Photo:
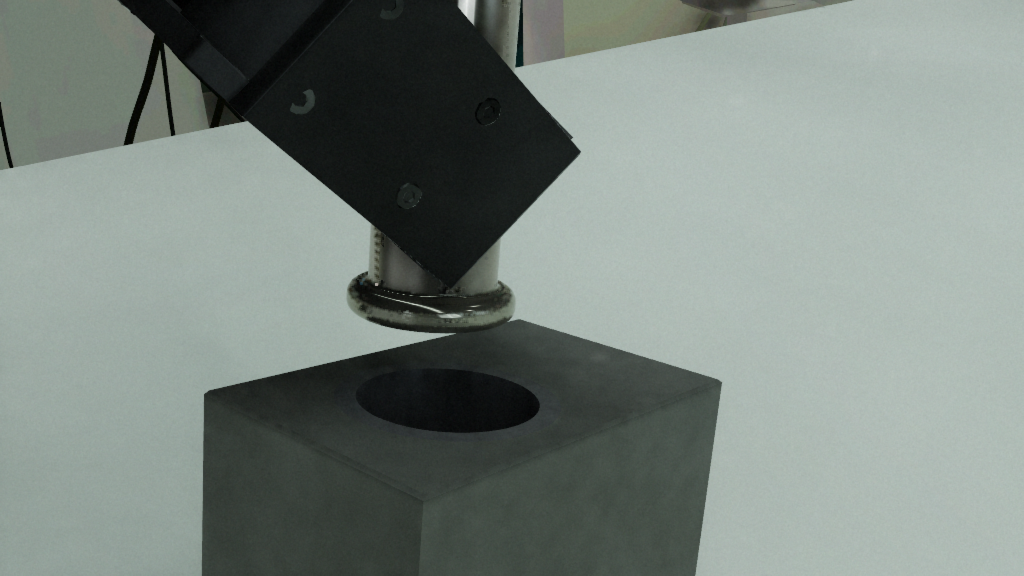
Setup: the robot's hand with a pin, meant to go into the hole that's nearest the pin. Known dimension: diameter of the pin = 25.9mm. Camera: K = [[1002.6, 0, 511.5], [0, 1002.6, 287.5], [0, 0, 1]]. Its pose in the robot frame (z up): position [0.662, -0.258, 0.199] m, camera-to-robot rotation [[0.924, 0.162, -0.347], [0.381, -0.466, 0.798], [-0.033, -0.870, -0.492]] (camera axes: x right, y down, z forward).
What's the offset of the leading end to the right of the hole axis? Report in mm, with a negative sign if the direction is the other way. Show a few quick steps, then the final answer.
Leading end at [430, 312], hole at [448, 397]
Gap along the axis ≈ 10.2 mm
Pushed straight in, it lands at [426, 375]
Its miss has a component of 23.2 px to the left
Scale that way ≈ 6.62 px/mm
Offset = 23.2 / 6.62 = 3.5 mm
Answer: -3.5
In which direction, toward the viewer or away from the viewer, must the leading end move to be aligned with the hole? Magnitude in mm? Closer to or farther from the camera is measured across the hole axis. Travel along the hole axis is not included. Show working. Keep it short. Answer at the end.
Leading end at [430, 312], hole at [448, 397]
Gap along the axis ≈ 10.2 mm
Pushed straight in, it lands at [426, 375]
Its miss has a component of 21.1 px away from the viewer
Scale that way ≈ 2.19 px/mm
Offset = 21.1 / 2.19 = 9.6 mm
Answer: Toward, 9.6 mm
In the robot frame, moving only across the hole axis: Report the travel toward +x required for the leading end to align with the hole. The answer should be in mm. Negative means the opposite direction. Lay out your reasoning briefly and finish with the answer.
Move to the right ≈ 3.5 mm, along [0.91, 0.40, -0.13]
Move away from the viewer ≈ -9.7 mm, along [-0.42, 0.87, -0.27]
x: 3.5 × 0.91 + -9.7 × -0.42 = 7.3 mm
Answer: 7.3
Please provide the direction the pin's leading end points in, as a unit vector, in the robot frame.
[0.00, -0.30, -0.95]
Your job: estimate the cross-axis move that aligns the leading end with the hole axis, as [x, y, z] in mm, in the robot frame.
[7.2, -7.0, 2.2]
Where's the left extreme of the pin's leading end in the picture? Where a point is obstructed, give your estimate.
[346, 306]
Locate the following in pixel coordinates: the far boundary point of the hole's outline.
[449, 368]
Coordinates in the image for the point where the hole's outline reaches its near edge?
[447, 432]
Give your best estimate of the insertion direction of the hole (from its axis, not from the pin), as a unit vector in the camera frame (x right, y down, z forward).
[-0.08, 0.97, 0.23]
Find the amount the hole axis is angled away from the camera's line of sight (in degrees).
70°
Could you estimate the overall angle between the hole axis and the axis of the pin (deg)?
0°
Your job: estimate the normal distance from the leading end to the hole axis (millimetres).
10.3 mm
